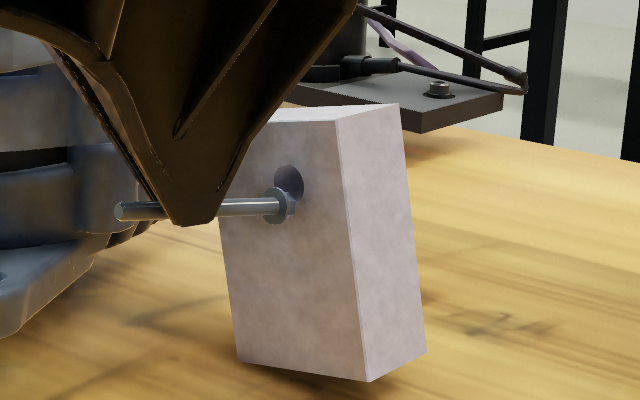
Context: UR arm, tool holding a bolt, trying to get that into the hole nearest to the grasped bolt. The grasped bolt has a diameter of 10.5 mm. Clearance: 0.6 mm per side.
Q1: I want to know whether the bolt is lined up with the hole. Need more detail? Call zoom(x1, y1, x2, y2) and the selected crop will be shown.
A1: zoom(170, 110, 340, 280)
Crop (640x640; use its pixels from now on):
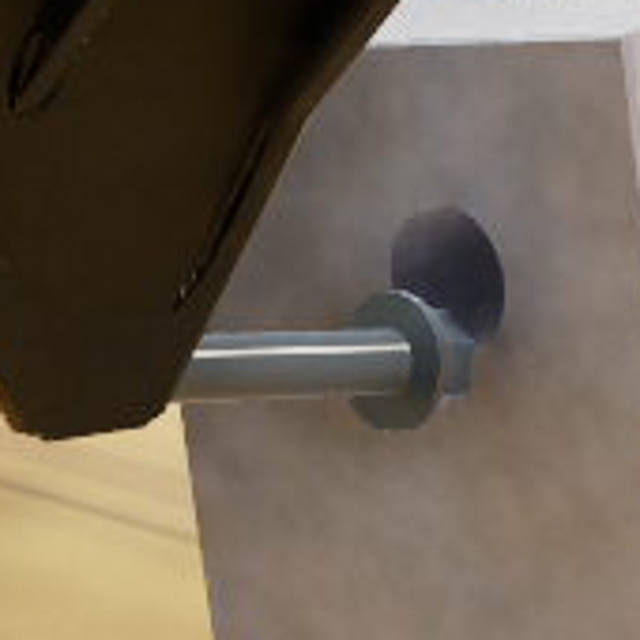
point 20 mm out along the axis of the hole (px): (259, 335)
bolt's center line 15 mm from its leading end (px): (301, 364)
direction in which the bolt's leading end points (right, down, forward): [0.67, -0.02, 0.74]
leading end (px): (445, 359)
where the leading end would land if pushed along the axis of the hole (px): (470, 351)
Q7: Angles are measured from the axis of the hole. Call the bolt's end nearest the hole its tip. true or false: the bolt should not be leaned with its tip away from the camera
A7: true
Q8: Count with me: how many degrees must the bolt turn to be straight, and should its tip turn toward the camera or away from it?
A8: 2 degrees, toward the camera.
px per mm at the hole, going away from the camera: 9.4
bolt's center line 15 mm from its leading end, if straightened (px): (305, 403)
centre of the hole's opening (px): (446, 279)
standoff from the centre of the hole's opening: 3 mm
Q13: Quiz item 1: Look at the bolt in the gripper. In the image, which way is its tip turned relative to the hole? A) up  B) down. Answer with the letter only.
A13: B
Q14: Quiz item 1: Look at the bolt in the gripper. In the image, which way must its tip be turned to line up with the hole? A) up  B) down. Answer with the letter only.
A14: A
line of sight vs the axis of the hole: 45 degrees
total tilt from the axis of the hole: 11 degrees
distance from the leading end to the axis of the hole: 6 mm
